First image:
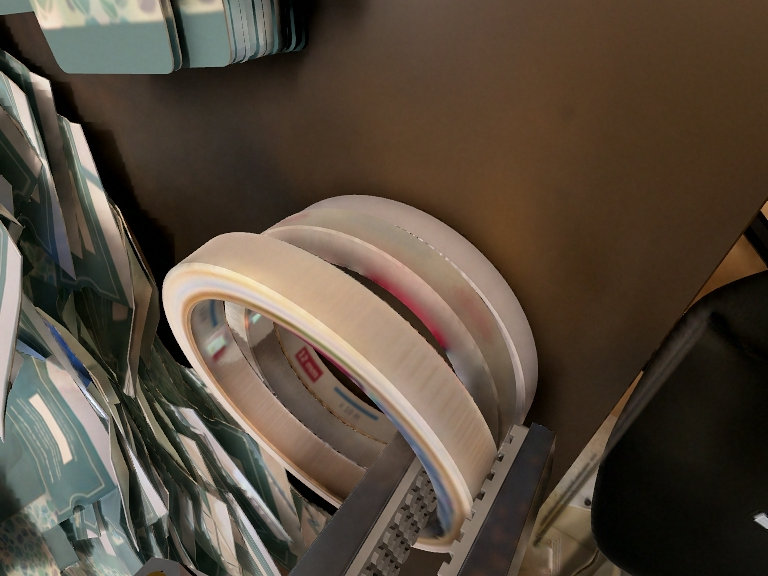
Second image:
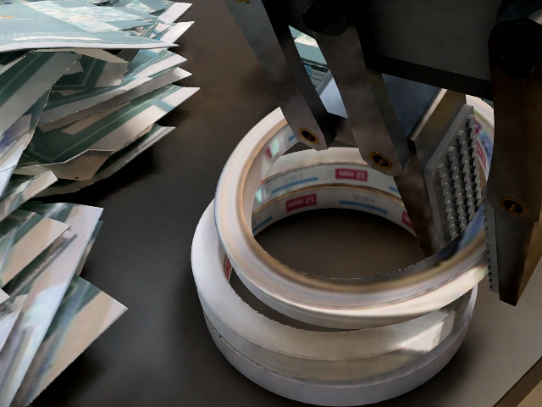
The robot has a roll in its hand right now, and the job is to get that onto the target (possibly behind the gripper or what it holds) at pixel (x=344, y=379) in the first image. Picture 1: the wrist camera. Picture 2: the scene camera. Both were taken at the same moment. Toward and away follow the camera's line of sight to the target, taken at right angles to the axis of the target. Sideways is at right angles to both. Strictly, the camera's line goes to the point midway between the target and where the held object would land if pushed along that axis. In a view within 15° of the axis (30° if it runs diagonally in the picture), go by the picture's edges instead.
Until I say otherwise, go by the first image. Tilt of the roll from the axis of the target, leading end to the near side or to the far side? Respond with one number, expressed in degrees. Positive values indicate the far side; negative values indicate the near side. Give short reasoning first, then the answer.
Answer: If it were straight, the roll would be seen about 57° from end-on
It's seen about 68° from end-on
Its tail end leans 68 - 57 = 11° to the far side, so its leading end points to the near side
Answer: -11

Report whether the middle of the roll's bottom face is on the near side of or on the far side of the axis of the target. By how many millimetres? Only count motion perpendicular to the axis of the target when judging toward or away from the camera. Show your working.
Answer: The first image: leading end at [333, 387], target at [344, 379]
The second image: leading end at [364, 198], target at [332, 235]
Let g be the gap along the axis, d the offset away from the first image's camera, and s the offset to the right in the first image
s ≈ -0.7 mm
In the first image it looks 3.6 mm out along the axis: 0.83 g + 0.56 d = 3.6
In the second image it looks 10.2 mm across the axis (right is positive): -0.92 d + 0.4 s = 10.2
Solving: g = 12.0 mm, d = -11.4 mm
Answer: near side, 11.4 mm

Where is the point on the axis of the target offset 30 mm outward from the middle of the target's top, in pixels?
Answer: [275, 454]

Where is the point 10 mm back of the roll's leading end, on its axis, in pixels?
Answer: [307, 417]

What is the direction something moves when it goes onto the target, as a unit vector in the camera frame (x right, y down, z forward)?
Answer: [0.51, -0.50, 0.70]

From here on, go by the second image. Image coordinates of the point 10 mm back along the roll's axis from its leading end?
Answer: [360, 177]

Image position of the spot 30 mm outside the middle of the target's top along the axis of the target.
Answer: [332, 166]

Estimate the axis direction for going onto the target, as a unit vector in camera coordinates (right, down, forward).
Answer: [0.07, 0.72, 0.69]

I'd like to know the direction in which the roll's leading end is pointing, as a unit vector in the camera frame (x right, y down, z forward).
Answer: [0.24, 0.63, 0.74]

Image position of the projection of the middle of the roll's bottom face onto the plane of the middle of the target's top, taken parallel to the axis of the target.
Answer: [363, 224]

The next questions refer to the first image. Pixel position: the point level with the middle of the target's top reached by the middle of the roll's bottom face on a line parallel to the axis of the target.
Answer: [359, 359]
